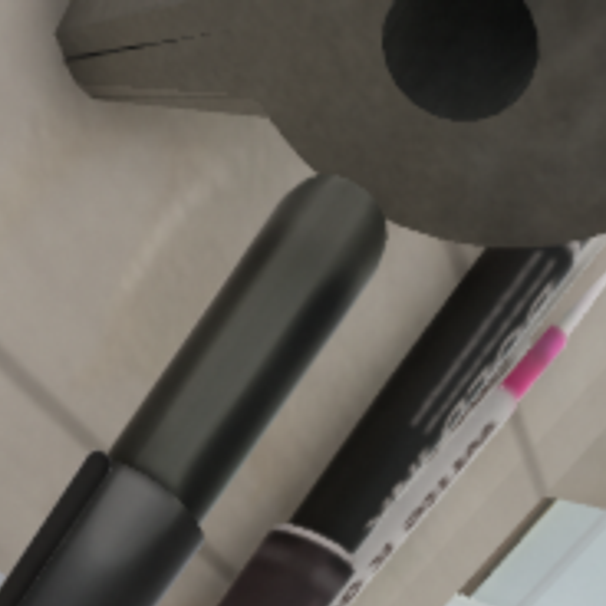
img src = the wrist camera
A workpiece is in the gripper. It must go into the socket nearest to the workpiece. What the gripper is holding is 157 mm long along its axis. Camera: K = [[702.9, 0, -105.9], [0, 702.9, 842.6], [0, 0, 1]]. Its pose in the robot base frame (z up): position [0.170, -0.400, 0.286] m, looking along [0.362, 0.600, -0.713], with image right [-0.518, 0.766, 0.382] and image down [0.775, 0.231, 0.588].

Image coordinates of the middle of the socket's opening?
[456, 50]
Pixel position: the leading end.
[342, 214]
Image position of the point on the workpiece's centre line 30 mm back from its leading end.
[154, 487]
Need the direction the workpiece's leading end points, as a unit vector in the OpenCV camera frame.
[0.54, -0.79, -0.29]
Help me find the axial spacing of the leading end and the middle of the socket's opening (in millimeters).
10 mm
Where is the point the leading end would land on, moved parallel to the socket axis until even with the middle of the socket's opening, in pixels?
[416, 106]
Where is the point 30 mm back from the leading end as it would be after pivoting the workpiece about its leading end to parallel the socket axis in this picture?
[152, 493]
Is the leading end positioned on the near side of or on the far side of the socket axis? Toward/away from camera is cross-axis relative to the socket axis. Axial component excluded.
Far side
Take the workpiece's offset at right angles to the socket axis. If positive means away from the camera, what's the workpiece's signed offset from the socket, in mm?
+7 mm
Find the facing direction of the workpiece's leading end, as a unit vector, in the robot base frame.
[-1.00, 0.06, -0.06]
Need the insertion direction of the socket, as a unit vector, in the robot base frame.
[-1.00, 0.00, 0.00]
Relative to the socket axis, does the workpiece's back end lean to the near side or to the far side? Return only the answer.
Near side
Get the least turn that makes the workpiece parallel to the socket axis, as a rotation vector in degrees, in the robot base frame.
[0, 3, 3]
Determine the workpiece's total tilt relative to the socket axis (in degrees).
5 degrees
